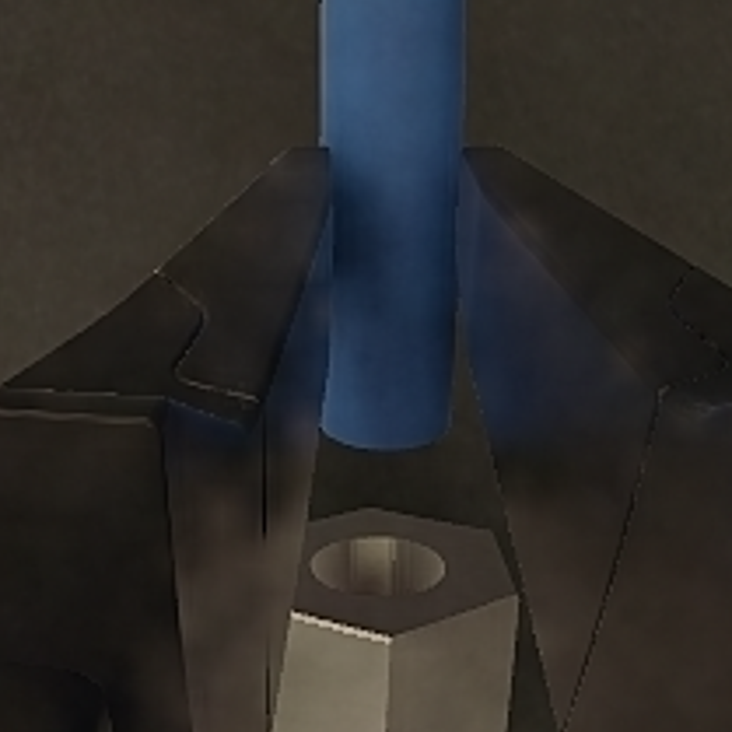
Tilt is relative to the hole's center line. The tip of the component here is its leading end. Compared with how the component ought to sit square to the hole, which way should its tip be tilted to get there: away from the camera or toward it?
Toward it

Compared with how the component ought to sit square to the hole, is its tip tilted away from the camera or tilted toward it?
Away from the camera

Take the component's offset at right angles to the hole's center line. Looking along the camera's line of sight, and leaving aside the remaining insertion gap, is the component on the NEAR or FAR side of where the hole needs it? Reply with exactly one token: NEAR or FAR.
NEAR

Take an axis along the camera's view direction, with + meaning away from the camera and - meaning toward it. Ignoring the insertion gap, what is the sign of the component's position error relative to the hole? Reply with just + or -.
-
